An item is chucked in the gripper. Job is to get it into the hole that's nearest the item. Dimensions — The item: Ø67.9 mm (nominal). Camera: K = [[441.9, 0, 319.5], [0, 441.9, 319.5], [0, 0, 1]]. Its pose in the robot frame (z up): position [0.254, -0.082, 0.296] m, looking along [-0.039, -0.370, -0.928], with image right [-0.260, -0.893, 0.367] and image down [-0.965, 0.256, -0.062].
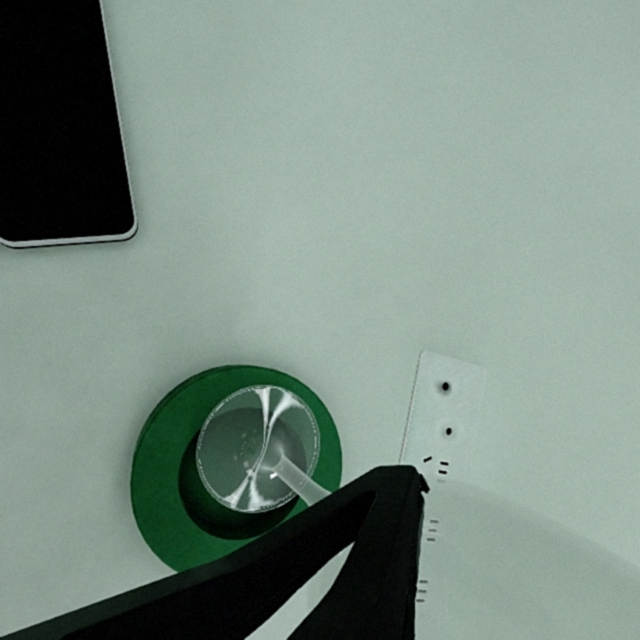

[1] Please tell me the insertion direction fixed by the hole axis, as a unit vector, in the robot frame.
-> [0.00, 0.00, -1.00]
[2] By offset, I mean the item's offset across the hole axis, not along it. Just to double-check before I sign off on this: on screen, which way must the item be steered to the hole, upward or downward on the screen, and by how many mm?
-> Downward, 16.8 mm
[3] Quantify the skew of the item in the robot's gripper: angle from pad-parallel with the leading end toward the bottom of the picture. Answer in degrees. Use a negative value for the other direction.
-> 0
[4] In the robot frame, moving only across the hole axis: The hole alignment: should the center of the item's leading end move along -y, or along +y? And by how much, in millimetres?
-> +y, 9.1 mm
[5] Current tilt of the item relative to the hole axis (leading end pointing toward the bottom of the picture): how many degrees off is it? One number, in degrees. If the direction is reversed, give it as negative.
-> -2
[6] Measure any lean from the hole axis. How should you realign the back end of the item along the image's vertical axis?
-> Tilt it up
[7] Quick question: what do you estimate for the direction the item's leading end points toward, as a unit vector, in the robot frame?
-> [0.03, 0.00, -1.00]
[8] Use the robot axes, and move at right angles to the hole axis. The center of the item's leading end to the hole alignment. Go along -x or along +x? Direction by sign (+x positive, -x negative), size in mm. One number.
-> -14.8
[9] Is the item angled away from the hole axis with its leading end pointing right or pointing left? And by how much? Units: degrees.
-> left, 1°
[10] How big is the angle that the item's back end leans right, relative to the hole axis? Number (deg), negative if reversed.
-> 1
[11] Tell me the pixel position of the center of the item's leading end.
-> (260, 447)
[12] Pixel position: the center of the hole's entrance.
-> (245, 472)
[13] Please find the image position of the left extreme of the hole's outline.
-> (178, 479)
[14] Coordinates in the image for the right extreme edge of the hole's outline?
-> (306, 466)
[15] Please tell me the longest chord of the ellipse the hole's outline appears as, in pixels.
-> 138 px
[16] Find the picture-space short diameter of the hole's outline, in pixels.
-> 122 px
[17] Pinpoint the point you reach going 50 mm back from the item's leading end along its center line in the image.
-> (289, 474)
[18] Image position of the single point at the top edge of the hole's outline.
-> (246, 407)
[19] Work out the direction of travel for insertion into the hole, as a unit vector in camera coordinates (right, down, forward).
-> [-0.37, 0.06, 0.93]
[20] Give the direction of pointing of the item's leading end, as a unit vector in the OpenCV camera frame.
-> [-0.38, 0.03, 0.93]
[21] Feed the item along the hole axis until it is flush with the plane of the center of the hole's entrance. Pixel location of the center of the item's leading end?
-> (254, 442)
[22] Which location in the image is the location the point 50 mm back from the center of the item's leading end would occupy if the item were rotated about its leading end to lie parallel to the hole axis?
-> (287, 471)
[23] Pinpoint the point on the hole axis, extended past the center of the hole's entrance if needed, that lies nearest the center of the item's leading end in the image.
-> (251, 480)
